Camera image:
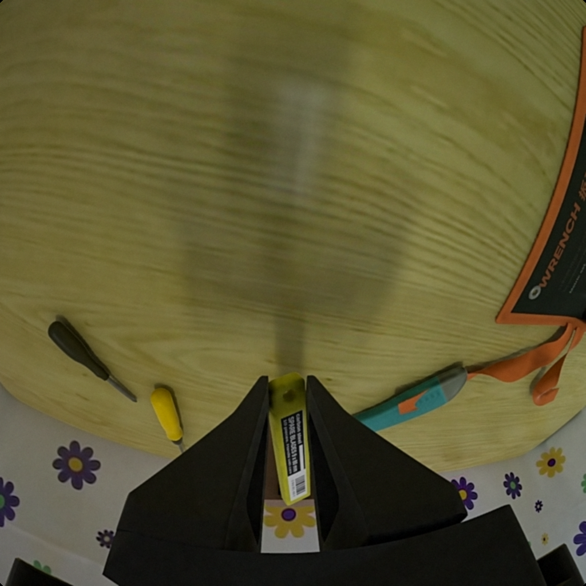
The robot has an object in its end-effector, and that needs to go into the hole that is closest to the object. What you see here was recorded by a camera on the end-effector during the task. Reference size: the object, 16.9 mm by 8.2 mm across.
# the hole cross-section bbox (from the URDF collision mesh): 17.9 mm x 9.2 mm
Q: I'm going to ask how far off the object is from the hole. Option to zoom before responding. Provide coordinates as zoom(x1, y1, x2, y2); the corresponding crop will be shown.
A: zoom(240, 440, 340, 540)
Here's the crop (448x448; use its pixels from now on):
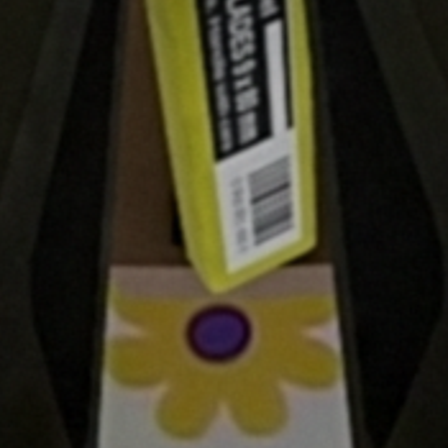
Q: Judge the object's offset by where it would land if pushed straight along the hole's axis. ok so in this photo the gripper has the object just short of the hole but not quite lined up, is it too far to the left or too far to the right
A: too far to the right
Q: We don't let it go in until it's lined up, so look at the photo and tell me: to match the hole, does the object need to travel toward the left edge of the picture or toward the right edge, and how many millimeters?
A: Toward the left edge, 4 mm
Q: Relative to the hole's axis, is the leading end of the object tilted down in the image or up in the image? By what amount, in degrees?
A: Down, 13°
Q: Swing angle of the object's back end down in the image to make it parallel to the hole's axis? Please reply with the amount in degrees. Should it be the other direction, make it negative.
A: 13
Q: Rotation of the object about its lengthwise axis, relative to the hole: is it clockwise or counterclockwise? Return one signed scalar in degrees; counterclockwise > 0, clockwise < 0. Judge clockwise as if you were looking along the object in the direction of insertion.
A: 29
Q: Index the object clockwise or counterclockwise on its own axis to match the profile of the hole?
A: Clockwise
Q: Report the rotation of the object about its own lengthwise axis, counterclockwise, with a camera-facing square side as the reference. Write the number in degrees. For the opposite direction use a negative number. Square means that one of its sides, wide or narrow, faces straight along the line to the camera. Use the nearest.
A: 25
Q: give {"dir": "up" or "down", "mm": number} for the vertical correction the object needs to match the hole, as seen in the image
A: {"dir": "up", "mm": 7}
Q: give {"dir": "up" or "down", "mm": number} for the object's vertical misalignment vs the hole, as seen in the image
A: {"dir": "down", "mm": 7}
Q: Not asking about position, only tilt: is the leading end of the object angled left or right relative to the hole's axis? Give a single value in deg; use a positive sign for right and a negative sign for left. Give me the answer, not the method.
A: 1
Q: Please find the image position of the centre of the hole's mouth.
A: [225, 217]
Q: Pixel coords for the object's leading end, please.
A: [252, 252]
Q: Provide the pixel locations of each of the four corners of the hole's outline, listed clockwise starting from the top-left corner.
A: [164, 189], [286, 187], [287, 244], [163, 245]
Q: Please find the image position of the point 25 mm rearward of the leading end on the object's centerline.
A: [244, 172]
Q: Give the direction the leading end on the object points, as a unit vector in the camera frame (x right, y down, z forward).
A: [0.05, 0.92, 0.39]
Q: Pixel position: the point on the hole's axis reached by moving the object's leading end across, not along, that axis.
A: [224, 211]
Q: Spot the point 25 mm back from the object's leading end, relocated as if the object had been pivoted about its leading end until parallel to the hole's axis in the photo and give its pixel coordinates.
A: [248, 212]
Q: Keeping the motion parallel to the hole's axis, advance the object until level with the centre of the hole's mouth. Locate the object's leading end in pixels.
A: [253, 258]
